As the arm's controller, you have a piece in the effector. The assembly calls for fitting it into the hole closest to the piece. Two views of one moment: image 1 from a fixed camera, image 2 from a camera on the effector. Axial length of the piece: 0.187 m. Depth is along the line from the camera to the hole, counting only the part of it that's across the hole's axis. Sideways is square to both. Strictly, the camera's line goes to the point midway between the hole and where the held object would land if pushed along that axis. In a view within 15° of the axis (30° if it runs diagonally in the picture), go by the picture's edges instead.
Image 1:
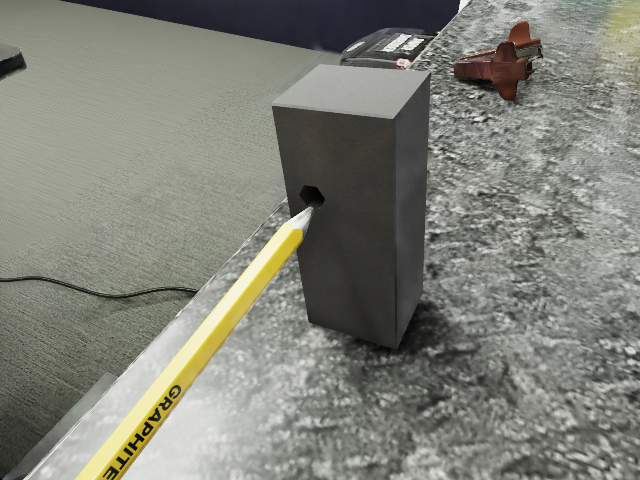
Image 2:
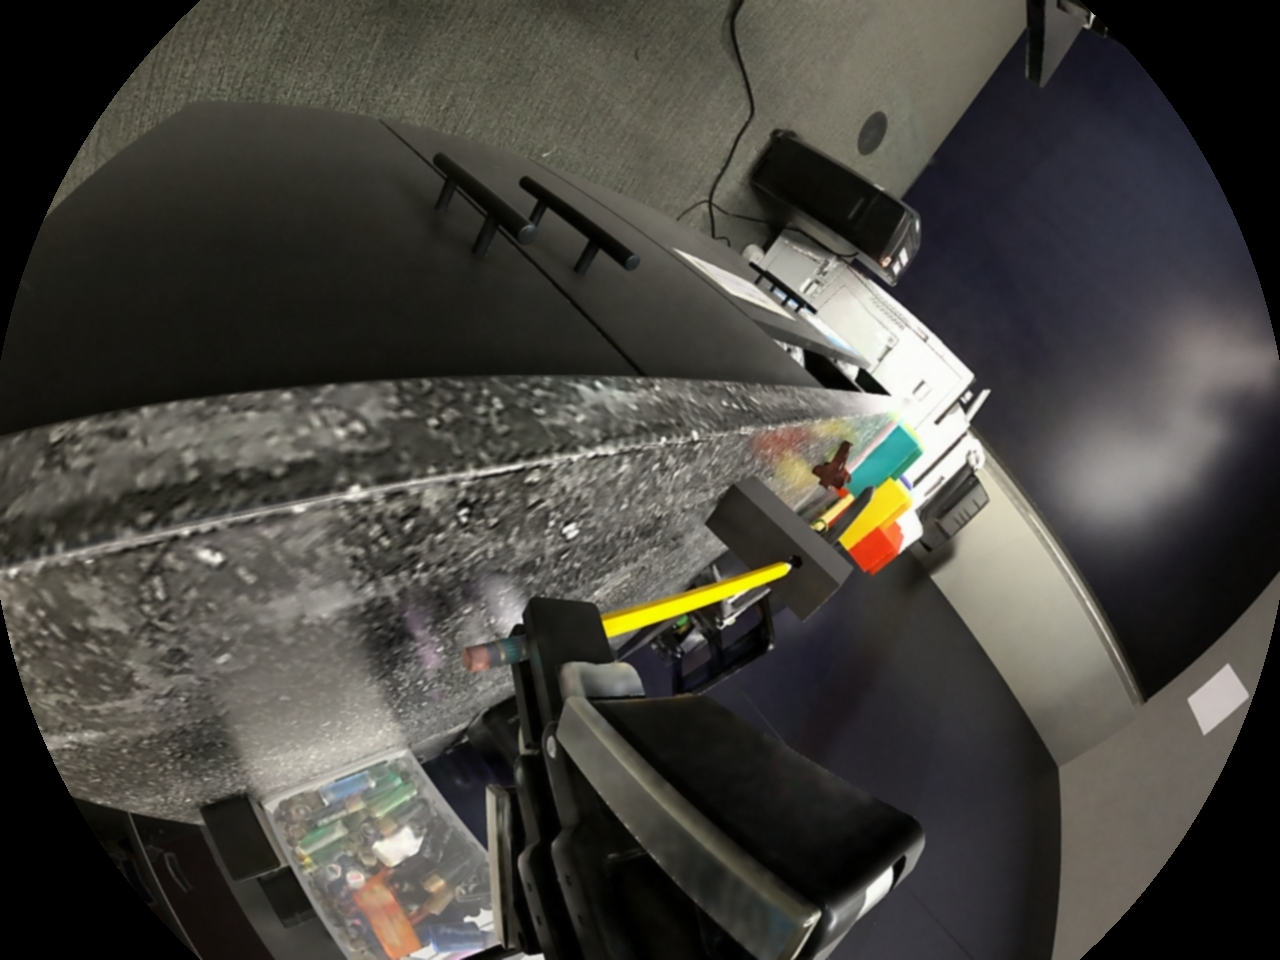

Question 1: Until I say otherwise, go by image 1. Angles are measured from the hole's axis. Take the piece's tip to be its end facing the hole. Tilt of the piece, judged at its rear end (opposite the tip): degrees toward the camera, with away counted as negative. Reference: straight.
-10°

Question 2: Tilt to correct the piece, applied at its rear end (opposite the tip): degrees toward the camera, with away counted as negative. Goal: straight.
10°

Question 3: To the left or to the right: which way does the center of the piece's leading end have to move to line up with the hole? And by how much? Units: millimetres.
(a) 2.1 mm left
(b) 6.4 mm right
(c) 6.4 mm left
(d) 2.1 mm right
a

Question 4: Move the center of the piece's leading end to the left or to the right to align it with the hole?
Left

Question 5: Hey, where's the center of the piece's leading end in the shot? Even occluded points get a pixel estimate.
[312, 208]

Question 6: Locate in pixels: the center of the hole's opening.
[312, 197]

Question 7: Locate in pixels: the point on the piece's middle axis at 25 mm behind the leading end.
[263, 269]

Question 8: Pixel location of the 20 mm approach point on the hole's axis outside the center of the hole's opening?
[278, 236]

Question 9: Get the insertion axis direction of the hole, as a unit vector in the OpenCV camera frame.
[0.44, -0.59, 0.67]

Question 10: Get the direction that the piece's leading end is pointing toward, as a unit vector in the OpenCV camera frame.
[0.50, -0.68, 0.53]

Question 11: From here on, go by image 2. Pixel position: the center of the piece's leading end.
[790, 565]

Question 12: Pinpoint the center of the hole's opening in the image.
[796, 561]

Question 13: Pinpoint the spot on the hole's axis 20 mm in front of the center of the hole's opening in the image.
[782, 573]

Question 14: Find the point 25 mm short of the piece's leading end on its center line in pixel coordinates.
[770, 573]

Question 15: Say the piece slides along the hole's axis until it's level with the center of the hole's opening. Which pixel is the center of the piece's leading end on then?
[792, 563]

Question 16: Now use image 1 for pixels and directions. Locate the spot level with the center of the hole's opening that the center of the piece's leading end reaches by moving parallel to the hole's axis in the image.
[318, 200]
